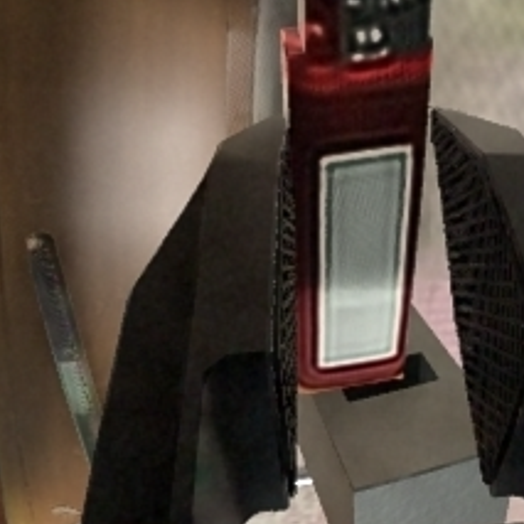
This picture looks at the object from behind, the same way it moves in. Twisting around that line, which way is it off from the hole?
Clockwise.
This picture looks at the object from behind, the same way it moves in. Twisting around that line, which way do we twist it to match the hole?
Counterclockwise.
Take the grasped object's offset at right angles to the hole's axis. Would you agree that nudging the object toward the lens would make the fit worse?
Yes
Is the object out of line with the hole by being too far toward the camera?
Yes
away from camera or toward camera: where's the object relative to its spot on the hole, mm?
toward camera, 11.1 mm
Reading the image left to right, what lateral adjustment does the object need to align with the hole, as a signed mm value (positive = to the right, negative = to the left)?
+7.4 mm
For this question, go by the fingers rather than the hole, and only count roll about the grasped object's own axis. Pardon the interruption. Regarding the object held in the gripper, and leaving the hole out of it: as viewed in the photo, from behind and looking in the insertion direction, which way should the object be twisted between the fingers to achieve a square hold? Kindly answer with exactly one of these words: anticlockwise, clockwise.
clockwise
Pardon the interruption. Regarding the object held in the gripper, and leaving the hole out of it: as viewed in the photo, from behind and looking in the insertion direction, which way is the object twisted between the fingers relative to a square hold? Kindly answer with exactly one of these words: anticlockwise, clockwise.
anticlockwise
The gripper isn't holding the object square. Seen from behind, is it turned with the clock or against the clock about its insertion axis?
It's turned against the clock.
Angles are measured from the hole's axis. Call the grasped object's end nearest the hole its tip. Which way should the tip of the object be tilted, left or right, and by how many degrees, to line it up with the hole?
Right, 3 degrees
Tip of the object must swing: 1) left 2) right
2
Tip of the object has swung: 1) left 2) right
1
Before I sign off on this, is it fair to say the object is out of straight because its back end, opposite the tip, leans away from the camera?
No
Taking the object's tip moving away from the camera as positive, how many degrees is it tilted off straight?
12°
